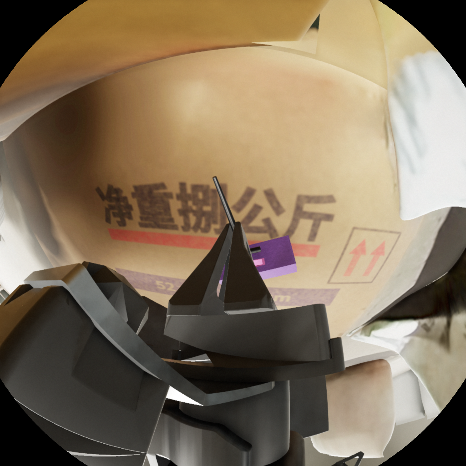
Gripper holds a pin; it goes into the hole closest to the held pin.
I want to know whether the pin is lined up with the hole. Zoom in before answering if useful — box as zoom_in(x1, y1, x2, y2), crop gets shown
zoom_in(170, 130, 330, 290)
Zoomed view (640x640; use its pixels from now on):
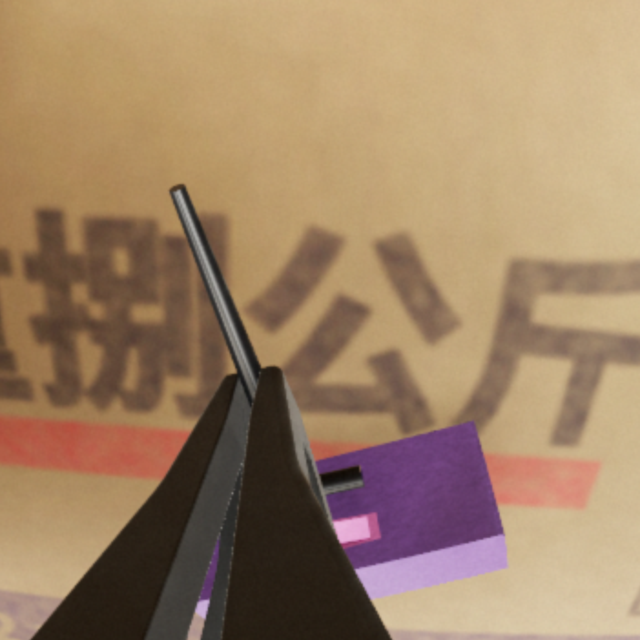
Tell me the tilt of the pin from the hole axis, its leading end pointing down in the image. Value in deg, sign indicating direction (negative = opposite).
+16
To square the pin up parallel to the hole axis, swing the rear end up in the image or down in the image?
down
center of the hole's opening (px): x=309, y=541
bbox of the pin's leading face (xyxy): [236, 476, 365, 518]
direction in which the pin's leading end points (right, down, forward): [0.30, 0.74, 0.61]
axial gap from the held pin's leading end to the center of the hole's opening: 24.6 mm
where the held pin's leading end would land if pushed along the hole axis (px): x=328, y=542
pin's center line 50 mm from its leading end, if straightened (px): x=211, y=358
